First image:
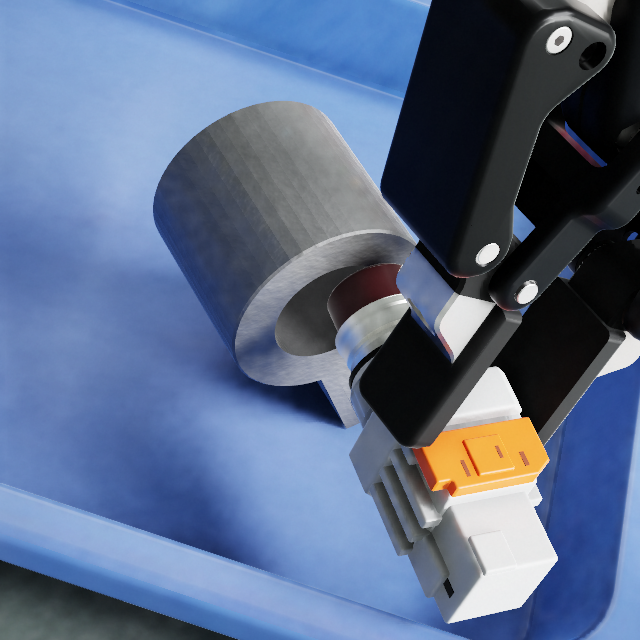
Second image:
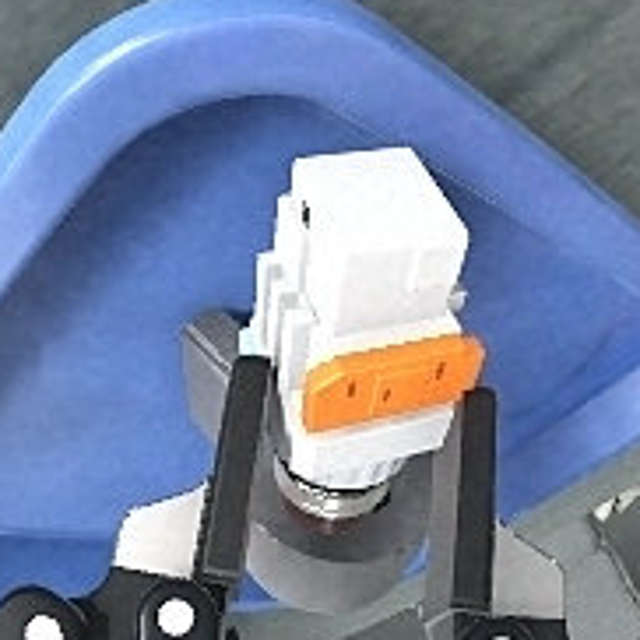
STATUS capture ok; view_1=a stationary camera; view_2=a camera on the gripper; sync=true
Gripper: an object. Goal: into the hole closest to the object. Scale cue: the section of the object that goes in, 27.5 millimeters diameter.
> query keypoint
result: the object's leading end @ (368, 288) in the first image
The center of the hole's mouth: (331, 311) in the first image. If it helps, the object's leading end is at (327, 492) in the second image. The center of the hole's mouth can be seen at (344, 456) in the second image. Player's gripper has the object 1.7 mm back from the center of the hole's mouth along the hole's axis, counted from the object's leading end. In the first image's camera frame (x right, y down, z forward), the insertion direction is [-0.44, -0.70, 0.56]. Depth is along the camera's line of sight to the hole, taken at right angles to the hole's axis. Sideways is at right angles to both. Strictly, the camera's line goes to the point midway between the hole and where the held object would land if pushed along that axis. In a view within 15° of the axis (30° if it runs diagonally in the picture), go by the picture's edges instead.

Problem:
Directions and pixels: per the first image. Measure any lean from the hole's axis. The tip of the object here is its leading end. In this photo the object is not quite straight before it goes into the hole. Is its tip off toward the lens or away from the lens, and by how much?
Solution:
Toward the lens, 5°
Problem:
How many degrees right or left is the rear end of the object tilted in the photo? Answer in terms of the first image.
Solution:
8° left.
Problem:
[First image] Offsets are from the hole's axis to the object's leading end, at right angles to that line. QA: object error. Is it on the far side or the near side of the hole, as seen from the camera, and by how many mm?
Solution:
Near side, 2.4 mm
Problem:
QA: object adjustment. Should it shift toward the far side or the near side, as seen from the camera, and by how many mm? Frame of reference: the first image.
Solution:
Far side, 2.4 mm
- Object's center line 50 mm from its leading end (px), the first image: (451, 470)
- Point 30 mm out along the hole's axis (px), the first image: (391, 405)
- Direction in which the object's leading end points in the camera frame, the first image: [-0.35, -0.80, 0.49]
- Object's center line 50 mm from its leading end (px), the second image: (358, 339)
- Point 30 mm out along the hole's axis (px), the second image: (361, 392)
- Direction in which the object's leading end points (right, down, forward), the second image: [-0.13, 0.71, 0.69]
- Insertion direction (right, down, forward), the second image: [-0.13, 0.59, 0.80]
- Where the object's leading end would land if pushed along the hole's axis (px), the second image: (327, 495)
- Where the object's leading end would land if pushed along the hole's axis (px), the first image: (364, 283)
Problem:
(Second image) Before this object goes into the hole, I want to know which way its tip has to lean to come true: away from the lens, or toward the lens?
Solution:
Away from the lens
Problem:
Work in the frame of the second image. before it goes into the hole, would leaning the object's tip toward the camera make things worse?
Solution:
yes
